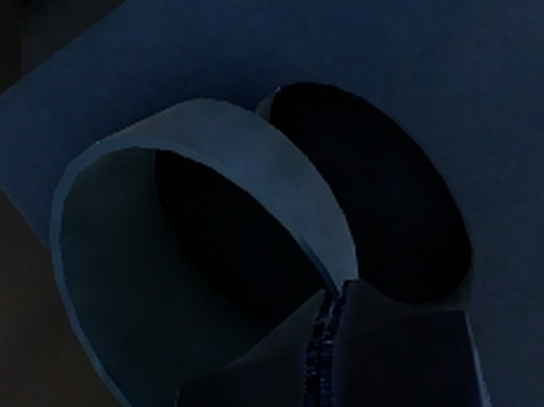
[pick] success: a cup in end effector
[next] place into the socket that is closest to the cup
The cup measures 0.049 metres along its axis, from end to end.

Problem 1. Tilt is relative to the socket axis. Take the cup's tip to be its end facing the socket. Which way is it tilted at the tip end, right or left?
left
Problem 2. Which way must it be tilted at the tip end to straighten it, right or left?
right
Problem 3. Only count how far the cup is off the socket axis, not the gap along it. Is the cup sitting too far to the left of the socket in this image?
Yes
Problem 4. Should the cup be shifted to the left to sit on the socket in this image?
No
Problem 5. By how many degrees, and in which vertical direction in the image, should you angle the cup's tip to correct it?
3° down
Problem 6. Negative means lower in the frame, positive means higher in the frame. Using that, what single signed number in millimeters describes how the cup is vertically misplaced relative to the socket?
+2 mm
